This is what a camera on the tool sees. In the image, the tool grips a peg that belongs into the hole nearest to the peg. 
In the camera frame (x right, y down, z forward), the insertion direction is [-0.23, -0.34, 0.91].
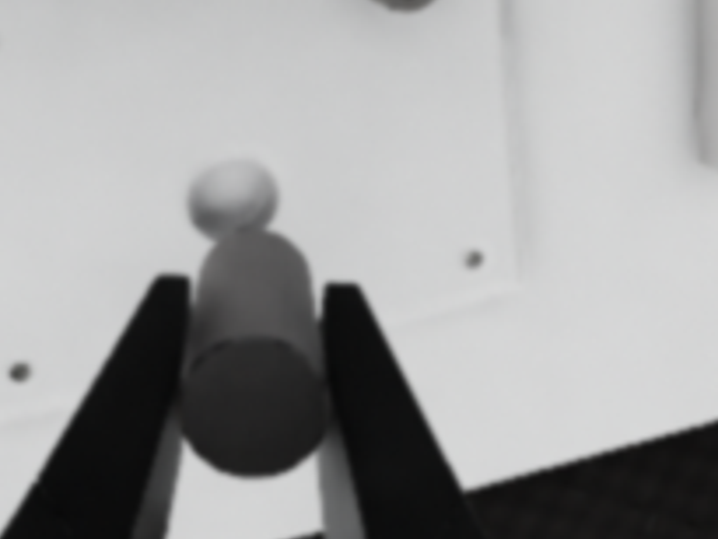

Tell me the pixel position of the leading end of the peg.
(254, 283)
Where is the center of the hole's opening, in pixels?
(233, 199)
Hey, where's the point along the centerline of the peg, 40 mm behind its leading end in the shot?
(254, 379)
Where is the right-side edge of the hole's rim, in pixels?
(279, 196)
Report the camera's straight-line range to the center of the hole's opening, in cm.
23.4 cm
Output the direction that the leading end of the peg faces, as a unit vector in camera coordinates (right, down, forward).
[0.01, -0.27, 0.96]
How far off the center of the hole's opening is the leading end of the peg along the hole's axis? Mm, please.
54.8 mm
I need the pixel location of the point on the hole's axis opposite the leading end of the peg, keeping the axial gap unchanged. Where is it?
(319, 307)
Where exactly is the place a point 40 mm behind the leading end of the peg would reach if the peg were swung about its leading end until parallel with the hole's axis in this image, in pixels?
(340, 406)
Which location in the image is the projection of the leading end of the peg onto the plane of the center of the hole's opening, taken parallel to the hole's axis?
(181, 178)
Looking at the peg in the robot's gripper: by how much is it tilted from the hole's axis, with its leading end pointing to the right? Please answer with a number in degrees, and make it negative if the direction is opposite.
14
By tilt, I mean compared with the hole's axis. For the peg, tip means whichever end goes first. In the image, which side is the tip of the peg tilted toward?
Right
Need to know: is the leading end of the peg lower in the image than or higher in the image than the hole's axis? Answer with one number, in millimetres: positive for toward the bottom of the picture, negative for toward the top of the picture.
-4.6
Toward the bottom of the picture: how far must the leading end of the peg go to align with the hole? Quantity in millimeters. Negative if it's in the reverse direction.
4.6
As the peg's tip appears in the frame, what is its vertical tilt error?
Tip tilted down
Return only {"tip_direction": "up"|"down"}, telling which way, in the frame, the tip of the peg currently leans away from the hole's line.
{"tip_direction": "down"}
